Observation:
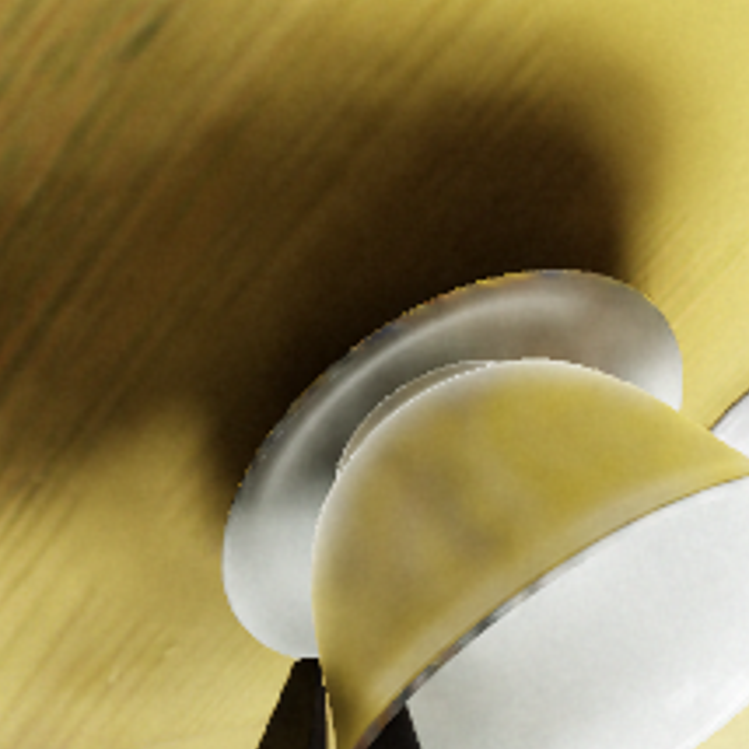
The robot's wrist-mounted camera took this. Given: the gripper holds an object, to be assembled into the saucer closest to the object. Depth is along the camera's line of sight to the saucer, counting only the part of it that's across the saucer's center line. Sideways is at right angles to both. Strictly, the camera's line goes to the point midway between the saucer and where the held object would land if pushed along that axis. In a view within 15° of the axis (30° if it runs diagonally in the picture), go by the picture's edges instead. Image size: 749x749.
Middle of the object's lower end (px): (437, 449)
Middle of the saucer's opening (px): (473, 495)
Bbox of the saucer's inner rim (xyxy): [245, 291, 670, 653]
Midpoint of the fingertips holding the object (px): (346, 680)
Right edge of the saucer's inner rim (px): (667, 357)
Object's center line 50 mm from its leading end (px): (606, 696)
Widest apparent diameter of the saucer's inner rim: 482 px
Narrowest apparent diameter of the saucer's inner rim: 280 px
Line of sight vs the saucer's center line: 56 degrees
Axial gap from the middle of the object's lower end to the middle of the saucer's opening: 0.5 mm
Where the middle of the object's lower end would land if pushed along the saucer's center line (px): (436, 447)
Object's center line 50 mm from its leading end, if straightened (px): (606, 694)
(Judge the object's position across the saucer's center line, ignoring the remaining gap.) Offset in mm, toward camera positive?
17.5 mm
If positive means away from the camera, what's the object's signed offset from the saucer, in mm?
-17.5 mm
